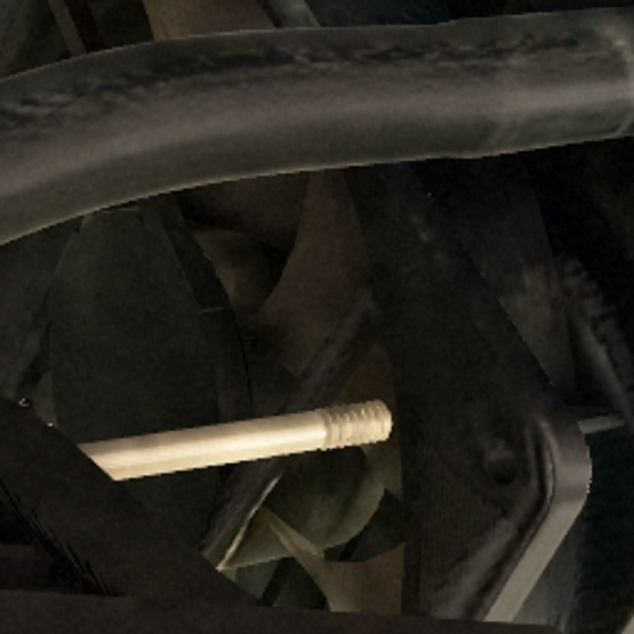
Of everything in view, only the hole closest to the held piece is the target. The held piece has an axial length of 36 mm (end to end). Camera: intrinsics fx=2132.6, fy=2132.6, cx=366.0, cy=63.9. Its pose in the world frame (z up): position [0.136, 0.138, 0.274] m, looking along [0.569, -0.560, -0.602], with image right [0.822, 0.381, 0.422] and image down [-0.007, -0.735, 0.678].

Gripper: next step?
Move the held piece 5.4 mm toward the bottom of the picture and 2.9 mm to the far side. Then slide it straight in.
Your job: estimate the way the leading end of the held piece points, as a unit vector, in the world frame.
[1.00, 0.08, 0.03]
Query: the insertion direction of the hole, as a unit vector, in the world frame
[1.00, 0.07, 0.00]
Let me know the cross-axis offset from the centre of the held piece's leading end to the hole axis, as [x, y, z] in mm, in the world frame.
[0.4, -5.4, 2.9]
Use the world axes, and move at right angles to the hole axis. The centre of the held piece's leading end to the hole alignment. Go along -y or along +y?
-y
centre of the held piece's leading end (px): (384, 419)
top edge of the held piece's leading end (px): (381, 399)
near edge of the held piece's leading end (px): (394, 417)
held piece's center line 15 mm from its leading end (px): (226, 443)
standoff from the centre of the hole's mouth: 13.0 mm
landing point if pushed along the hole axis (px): (508, 398)
